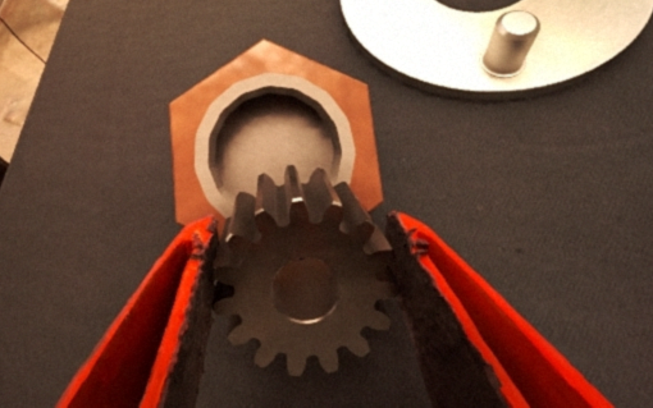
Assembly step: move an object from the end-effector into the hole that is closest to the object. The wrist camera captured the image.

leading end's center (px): (297, 235)
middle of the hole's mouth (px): (274, 151)
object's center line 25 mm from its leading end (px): (305, 289)
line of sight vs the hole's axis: 1 degree
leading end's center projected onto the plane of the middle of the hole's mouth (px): (295, 229)
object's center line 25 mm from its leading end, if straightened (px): (305, 261)
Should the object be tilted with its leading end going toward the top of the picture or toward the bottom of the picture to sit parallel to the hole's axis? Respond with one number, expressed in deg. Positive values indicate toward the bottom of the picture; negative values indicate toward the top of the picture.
14
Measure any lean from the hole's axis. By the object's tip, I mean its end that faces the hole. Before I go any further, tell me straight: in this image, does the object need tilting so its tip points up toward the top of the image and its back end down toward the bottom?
No
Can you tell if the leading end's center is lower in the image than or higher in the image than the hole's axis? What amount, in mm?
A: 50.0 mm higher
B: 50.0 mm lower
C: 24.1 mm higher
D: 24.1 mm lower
D
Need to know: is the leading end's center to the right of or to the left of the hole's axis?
right
